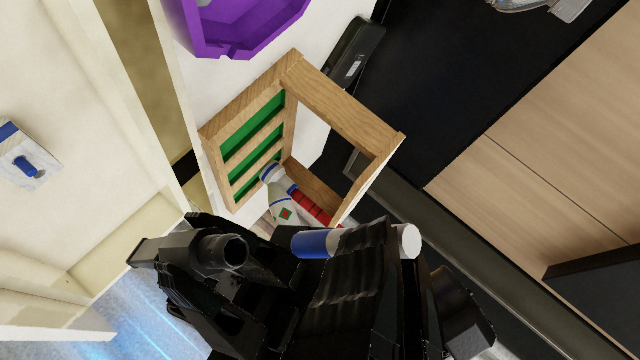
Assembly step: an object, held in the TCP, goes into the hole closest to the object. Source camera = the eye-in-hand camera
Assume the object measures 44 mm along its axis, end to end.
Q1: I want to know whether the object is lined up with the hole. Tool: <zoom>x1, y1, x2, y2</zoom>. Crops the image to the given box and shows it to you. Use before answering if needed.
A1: <zoom>190, 130, 390, 330</zoom>
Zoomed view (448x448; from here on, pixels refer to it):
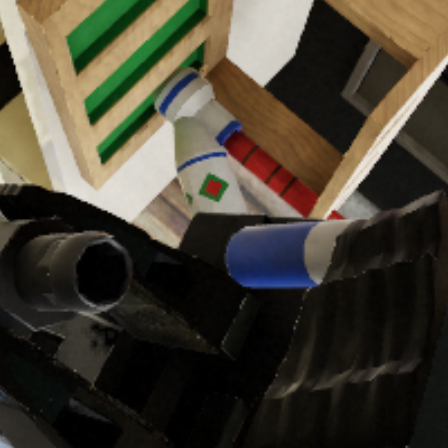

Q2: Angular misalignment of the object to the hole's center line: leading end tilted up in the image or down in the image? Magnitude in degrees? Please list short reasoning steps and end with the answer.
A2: Leading end at (245, 257)
10 mm back along its center line: (291, 255)
If it were straight, that would be at (292, 255)
The difference has a component of 0.1 px down in the image
At about 7.22 px/mm, that's 0.1 / 7.22 = 0.0 mm
Its back end leans asin(0.0 / 10) = 0° that way
Final answer: 0°

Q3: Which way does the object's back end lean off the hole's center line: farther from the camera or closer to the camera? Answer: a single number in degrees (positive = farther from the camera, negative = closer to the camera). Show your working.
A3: If it were straight, the object would be seen about 42° from end-on
It's seen about 40° from end-on
Its back end leans 42 - 40 = 2° closer to the camera, so its leading end points farther from the camera
Final answer: -2

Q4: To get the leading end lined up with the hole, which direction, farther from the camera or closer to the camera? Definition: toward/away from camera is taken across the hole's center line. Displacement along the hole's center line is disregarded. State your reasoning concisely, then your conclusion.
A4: Leading end at (245, 257), hole at (103, 271)
Gap along the axis ≈ 34.9 mm
Pushed straight in, it lands at (113, 261)
Its miss has a component of 10.0 px farther from the camera
Scale that way ≈ 4.89 px/mm
Offset = 10.0 / 4.89 = 2.0 mm
Final answer: Closer

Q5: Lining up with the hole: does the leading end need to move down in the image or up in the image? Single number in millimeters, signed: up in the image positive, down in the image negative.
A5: -1.7

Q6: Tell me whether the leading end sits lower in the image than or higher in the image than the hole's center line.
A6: Higher

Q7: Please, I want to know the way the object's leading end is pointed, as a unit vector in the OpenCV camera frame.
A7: [-0.68, 0.14, 0.72]

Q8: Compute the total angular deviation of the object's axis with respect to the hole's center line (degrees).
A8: 1
